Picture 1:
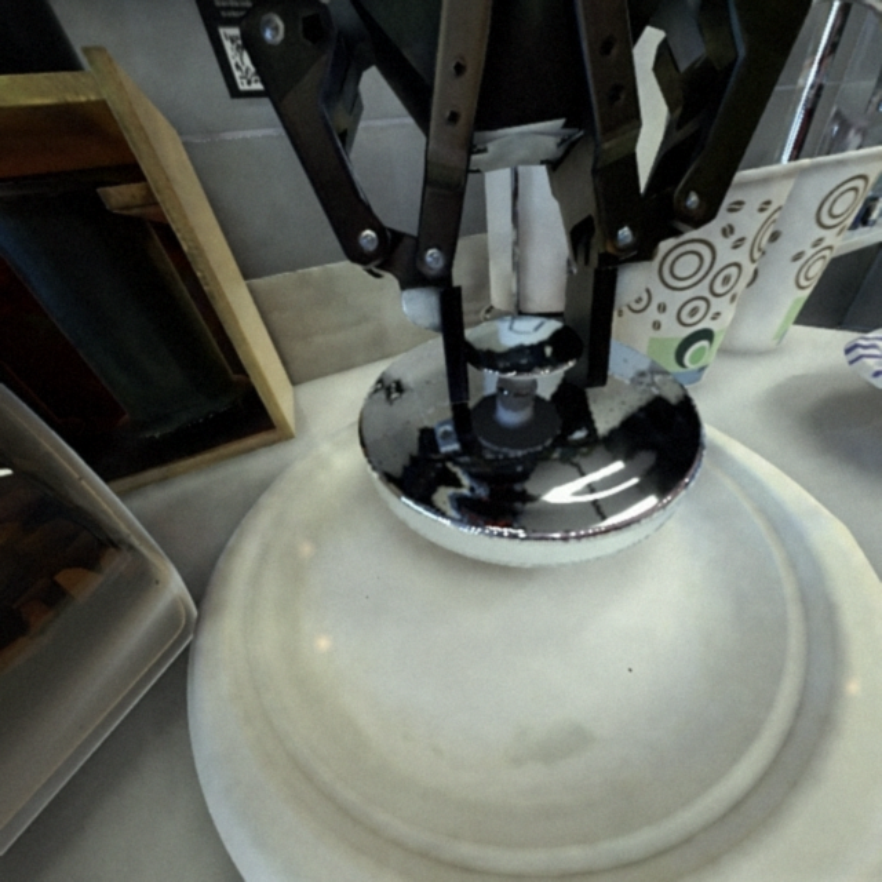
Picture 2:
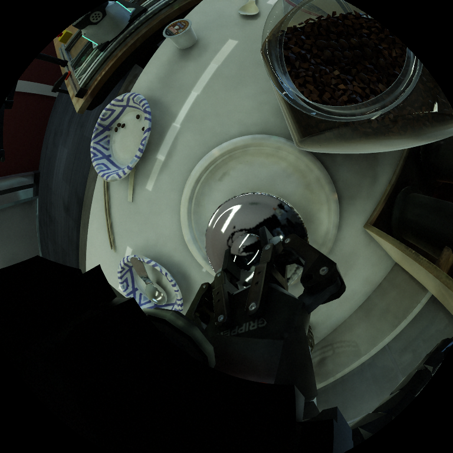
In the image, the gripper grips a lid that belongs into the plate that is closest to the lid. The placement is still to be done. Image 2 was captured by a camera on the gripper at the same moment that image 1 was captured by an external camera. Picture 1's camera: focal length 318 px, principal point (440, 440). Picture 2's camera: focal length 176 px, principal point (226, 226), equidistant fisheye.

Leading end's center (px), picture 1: (513, 422)
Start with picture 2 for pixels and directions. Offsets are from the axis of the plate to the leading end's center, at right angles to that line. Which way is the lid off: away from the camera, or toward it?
away
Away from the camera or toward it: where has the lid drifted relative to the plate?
Away from it
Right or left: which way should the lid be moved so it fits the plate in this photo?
right
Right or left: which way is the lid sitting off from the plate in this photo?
left
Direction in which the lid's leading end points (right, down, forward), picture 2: [0.34, -0.15, 0.93]
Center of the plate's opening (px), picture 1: (482, 490)
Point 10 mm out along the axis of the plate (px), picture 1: (480, 472)
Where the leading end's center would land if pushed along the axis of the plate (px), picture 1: (514, 458)
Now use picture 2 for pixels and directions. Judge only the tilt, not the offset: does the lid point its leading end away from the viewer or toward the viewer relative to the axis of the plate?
Away
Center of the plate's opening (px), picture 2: (259, 220)
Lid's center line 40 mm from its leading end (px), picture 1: (520, 336)
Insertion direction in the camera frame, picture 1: [0.15, 0.82, 0.55]
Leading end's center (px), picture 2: (256, 244)
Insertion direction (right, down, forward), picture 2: [0.19, -0.28, 0.94]
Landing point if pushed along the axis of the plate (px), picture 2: (256, 238)
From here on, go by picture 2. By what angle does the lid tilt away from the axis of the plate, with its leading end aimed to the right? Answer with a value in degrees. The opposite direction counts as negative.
9
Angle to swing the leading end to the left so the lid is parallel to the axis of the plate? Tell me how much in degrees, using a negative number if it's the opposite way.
9
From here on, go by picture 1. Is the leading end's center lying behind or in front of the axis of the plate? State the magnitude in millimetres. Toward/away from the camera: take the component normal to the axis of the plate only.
Behind, 20.8 mm
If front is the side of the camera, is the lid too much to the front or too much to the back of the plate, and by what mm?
Too much to the back, 20.8 mm.
